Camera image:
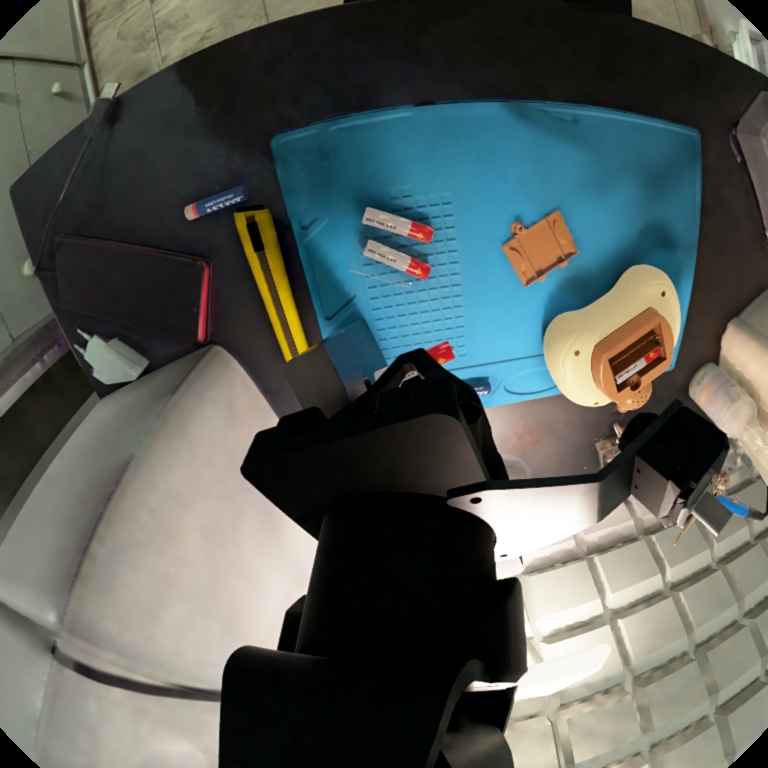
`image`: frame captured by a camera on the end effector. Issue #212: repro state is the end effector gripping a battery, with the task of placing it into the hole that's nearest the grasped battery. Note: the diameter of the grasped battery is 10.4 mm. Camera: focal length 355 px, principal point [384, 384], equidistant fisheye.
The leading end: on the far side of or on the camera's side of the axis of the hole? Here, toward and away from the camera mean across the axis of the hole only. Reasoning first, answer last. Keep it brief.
Leading end at [378, 381], hole at [368, 385]
Gap along the axis ≈ 3.1 mm
Pushed straight in, it lands at [373, 383]
Its miss has a component of 5.0 px away from the camera
Scale that way ≈ 0.49 px/mm
Offset = 5.0 / 0.49 = 10.2 mm
Final answer: Far side
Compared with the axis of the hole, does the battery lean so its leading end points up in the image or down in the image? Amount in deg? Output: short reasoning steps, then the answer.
Leading end at [378, 381]
30 mm back along its center line: [429, 359]
If it were straight, that would be at [428, 358]
The difference has a component of 0.5 px down in the image
At about 1.9 px/mm, that's 0.5 / 1.9 = 0.3 mm
Its back end leans asin(0.3 / 30) = 1° that way, so its leading end points up in the image
Final answer: Up, 1°
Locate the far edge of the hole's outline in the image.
[371, 384]
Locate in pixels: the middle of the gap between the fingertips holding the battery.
[416, 362]
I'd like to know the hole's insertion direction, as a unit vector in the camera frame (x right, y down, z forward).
[-0.89, 0.39, 0.23]
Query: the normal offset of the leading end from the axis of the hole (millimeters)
10.1 mm
